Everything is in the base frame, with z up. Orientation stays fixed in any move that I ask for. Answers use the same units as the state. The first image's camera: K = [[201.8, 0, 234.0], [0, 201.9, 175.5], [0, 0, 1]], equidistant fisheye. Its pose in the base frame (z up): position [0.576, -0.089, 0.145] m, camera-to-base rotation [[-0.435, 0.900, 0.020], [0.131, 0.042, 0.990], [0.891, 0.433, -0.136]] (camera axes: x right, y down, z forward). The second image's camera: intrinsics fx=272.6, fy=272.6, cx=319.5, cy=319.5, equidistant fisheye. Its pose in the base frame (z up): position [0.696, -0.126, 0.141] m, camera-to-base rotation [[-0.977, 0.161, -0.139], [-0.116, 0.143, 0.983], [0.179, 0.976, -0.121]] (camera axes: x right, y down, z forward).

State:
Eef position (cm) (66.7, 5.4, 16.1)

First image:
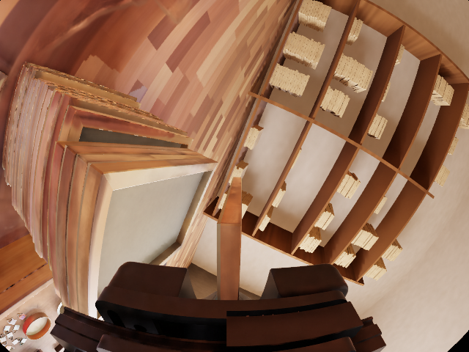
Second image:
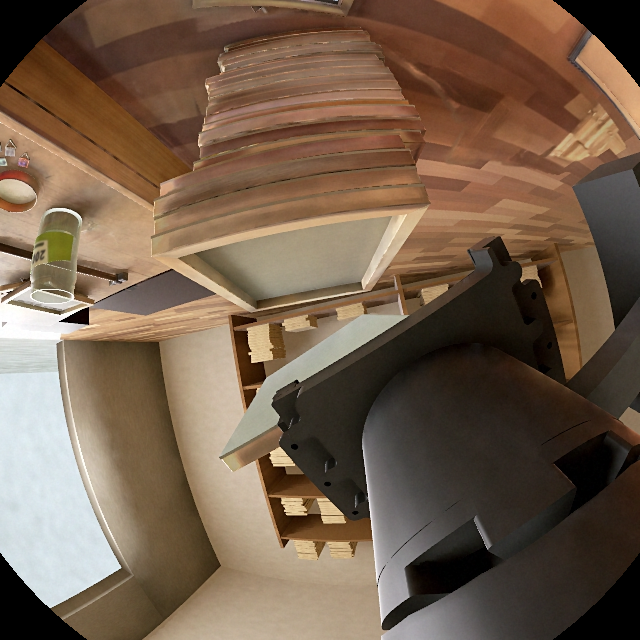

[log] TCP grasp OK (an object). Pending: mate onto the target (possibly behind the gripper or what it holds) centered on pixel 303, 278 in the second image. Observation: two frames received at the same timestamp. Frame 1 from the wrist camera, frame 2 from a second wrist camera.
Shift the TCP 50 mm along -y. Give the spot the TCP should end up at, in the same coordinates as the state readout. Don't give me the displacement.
(66.7, 0.4, 16.1)
